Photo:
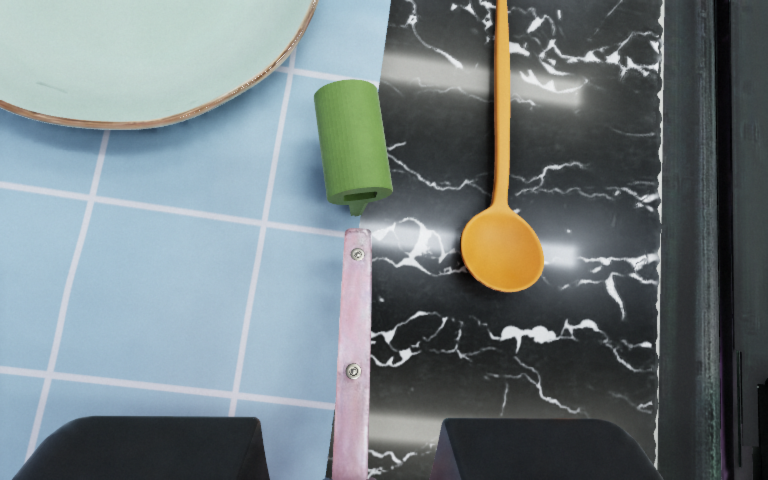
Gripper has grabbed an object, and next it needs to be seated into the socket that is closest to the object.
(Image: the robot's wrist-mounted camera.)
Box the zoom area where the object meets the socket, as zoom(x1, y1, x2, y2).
zoom(280, 160, 430, 310)
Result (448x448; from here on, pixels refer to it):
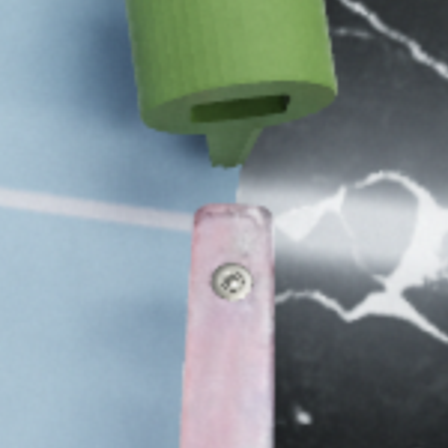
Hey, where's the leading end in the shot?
(234, 215)
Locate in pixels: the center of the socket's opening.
(239, 109)
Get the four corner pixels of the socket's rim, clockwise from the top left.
(190, 104), (292, 92), (285, 113), (189, 125)
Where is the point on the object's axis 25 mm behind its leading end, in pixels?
(228, 383)
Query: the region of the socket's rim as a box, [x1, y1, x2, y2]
[189, 92, 292, 125]
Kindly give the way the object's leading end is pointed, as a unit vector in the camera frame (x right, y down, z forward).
[0.00, -0.88, 0.47]
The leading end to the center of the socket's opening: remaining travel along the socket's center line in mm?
15 mm
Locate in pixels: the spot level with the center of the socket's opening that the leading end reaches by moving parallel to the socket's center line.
(219, 111)
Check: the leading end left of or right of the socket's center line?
left
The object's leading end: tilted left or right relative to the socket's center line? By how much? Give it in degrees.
right, 9°
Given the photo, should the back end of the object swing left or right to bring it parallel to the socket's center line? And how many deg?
right, 9°
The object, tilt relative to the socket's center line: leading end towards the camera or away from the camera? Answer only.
away
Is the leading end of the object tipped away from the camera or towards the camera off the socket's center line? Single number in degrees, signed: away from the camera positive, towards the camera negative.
20
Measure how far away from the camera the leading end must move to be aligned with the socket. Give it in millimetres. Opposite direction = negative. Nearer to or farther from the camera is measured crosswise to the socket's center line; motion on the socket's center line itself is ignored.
0
